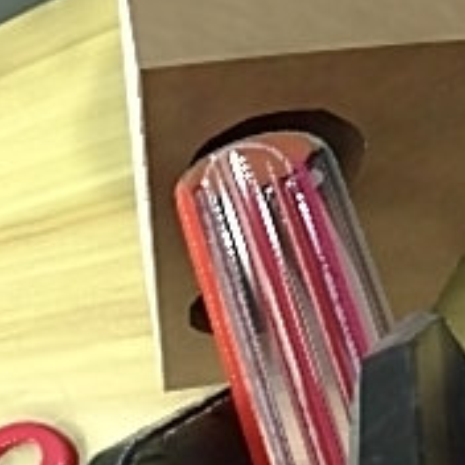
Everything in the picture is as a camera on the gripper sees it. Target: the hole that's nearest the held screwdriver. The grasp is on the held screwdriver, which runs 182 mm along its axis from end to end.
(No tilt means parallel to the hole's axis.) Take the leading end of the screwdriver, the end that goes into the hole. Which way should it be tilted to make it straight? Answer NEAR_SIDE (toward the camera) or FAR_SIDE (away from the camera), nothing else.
FAR_SIDE
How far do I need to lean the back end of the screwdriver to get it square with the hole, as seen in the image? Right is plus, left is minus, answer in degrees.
-4.4°
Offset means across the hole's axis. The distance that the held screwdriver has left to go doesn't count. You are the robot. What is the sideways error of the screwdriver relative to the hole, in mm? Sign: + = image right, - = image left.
-3.7 mm
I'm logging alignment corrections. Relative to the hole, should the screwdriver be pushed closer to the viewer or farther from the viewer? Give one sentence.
It should be pushed farther from the viewer.
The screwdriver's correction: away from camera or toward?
Away from the camera.
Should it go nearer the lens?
No
